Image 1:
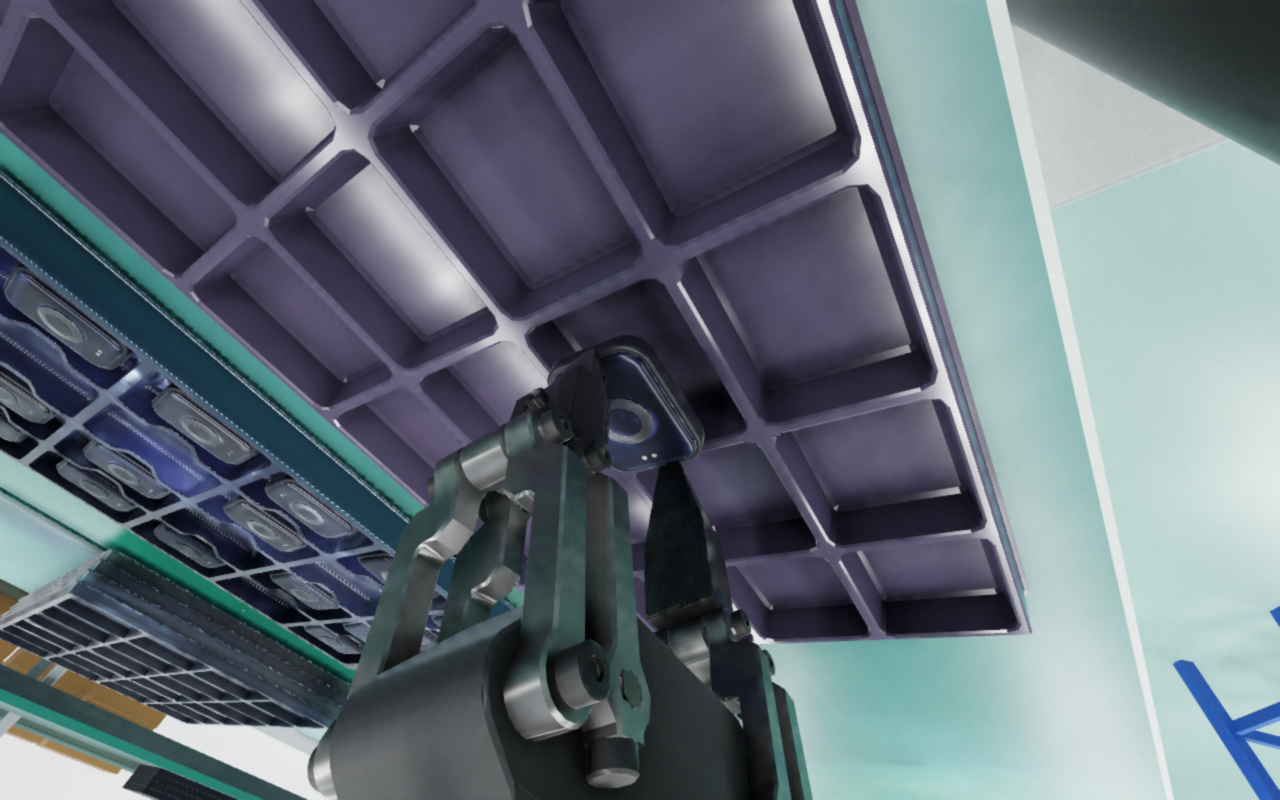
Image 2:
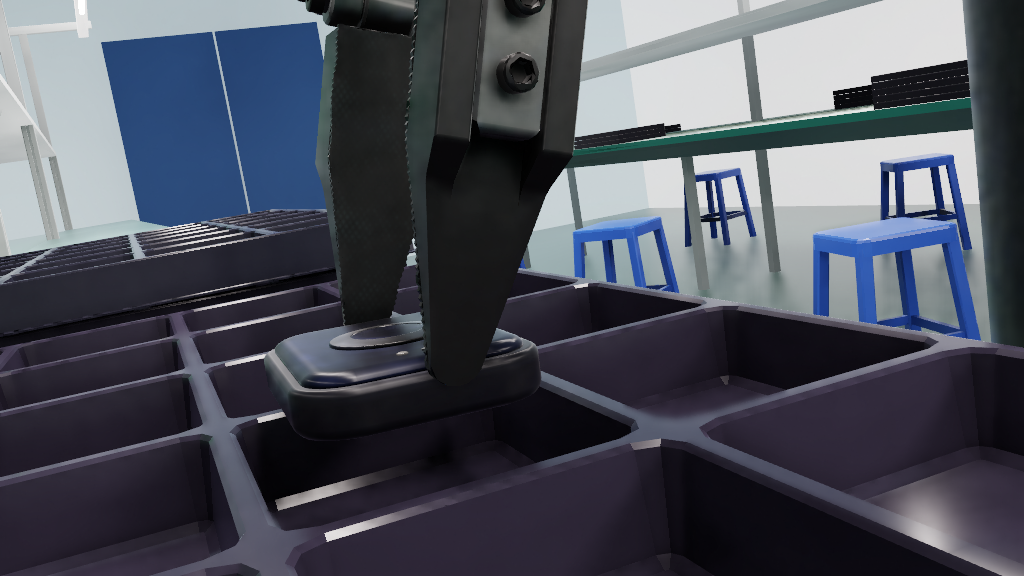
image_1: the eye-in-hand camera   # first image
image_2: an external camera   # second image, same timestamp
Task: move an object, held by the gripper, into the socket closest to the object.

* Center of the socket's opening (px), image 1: (637, 383)
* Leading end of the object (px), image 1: (630, 401)
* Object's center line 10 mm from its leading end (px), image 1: (623, 421)
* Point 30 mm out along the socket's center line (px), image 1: (614, 444)
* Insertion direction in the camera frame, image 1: [0.23, -0.65, 0.73]
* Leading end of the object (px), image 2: (397, 392)
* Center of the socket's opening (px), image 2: (412, 426)
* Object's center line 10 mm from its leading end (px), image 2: (388, 335)
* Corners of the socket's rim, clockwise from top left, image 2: (228, 425), (492, 360), (650, 428), (277, 537)
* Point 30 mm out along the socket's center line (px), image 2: (381, 257)
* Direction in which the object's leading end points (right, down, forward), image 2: [0.13, 0.98, 0.13]
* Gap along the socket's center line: 7 mm
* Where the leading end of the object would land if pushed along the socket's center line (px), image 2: (404, 431)
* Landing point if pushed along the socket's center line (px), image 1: (635, 388)
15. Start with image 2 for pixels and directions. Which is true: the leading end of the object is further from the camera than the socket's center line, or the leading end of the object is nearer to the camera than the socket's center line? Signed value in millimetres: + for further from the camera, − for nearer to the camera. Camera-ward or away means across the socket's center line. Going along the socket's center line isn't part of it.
-2
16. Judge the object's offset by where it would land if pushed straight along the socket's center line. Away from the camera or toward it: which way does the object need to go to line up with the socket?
away
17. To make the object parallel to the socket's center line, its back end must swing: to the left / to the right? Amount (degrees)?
2° left
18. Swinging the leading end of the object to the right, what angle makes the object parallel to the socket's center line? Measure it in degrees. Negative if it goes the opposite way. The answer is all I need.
+2
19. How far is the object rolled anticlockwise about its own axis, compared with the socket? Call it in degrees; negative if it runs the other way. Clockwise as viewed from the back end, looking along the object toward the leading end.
-1
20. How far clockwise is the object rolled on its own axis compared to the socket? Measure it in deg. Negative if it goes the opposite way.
+1
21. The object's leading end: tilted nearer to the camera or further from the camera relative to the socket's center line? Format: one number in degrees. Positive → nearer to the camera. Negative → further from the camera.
0
